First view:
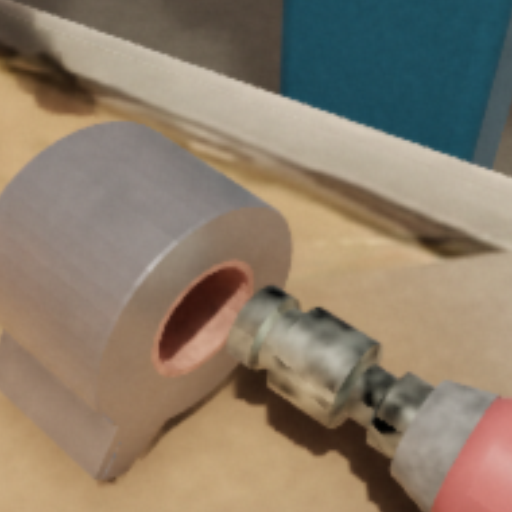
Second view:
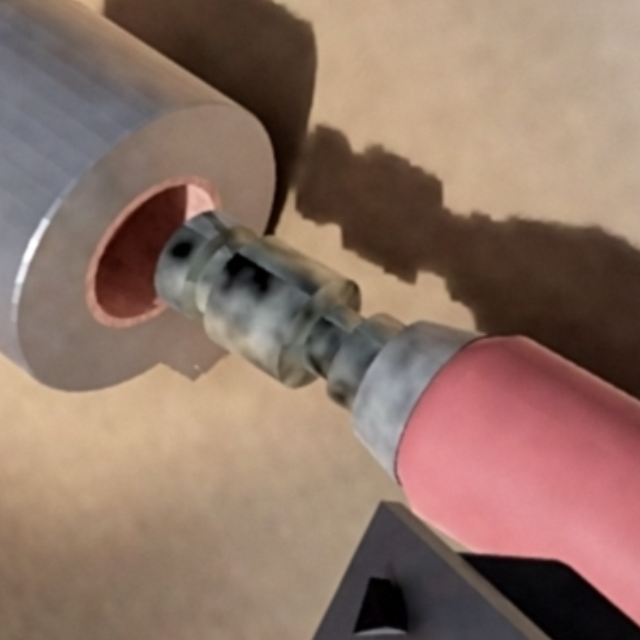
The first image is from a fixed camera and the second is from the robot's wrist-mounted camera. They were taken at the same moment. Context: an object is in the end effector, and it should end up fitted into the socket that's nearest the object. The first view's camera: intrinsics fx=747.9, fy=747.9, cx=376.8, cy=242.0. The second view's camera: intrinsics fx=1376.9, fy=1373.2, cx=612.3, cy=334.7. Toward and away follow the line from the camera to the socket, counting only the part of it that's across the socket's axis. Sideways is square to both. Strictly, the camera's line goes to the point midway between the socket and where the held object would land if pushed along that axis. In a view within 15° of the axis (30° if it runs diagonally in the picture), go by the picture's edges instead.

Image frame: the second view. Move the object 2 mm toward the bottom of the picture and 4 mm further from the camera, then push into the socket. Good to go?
Not yet. Swing the object's tail end 3° toward the bottom of the picture, pivoting on its leading end. Then make that move, and push it straight in.

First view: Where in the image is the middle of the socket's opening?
(206, 319)

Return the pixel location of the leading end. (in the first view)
(250, 318)

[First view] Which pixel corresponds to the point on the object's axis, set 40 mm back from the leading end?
(434, 436)

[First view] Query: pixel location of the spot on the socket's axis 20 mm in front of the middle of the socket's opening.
(285, 379)

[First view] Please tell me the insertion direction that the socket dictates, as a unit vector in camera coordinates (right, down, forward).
[-0.79, -0.50, 0.36]

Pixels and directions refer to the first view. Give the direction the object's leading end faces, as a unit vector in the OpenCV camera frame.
[-0.83, -0.46, 0.32]

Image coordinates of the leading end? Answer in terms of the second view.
(189, 254)

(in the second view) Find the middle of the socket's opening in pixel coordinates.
(156, 252)

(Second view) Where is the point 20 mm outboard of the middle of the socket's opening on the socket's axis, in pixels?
(258, 324)

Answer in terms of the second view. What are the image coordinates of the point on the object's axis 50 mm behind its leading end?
(474, 427)

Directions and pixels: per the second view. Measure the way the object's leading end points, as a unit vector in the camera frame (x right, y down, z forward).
[-0.83, -0.47, 0.30]

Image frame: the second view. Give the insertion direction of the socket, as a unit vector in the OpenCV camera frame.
[-0.81, -0.52, 0.27]

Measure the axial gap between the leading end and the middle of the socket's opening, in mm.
7 mm

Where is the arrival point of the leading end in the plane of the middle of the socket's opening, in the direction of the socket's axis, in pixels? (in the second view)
(153, 228)

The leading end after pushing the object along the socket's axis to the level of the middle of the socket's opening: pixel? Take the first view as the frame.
(222, 297)
